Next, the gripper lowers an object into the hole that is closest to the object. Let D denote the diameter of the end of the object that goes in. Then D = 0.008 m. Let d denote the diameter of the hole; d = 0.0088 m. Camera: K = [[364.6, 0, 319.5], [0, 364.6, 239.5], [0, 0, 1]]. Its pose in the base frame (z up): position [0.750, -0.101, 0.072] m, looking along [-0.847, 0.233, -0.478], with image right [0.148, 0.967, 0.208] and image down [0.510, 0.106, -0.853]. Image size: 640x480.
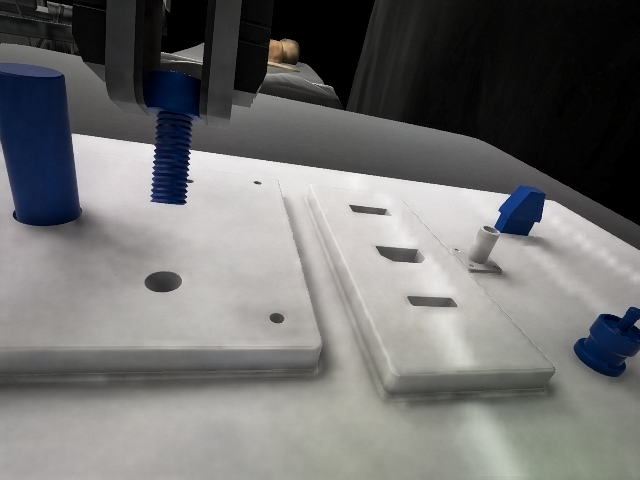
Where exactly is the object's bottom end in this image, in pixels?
(168, 203)

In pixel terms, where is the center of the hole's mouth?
(163, 281)

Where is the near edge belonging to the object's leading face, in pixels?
(169, 204)

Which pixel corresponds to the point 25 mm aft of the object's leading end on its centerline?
(177, 94)

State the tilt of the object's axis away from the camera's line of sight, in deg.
88 deg

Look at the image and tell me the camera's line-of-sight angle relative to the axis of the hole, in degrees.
53 deg

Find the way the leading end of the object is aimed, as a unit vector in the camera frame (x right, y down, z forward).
[-0.12, 0.99, 0.09]

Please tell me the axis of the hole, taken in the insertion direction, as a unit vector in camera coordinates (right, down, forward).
[-0.21, 0.85, 0.48]

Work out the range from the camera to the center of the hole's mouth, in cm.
10.6 cm

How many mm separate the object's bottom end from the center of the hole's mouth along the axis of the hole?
23.0 mm

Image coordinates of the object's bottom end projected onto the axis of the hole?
(164, 202)

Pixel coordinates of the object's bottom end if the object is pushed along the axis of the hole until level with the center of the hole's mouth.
(167, 281)

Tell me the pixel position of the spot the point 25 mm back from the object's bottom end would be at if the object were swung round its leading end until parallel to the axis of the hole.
(169, 91)

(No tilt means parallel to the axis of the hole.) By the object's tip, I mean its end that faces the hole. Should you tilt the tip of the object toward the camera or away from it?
away

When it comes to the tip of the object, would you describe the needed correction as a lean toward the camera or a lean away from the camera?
Away

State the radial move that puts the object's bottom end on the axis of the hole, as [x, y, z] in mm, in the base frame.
[0.0, -1.0, 0.0]

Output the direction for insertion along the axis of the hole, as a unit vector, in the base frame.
[0.00, 0.00, -1.00]

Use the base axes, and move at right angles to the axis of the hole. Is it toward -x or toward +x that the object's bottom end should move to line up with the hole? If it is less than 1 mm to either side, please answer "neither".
neither

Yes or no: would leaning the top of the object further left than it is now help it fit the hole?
yes

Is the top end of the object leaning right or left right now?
Right

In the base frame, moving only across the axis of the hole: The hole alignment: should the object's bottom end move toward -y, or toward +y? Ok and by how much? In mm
-y, 1.0 mm

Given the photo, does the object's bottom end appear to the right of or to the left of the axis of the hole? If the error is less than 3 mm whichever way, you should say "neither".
neither

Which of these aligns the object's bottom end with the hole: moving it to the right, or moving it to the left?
left
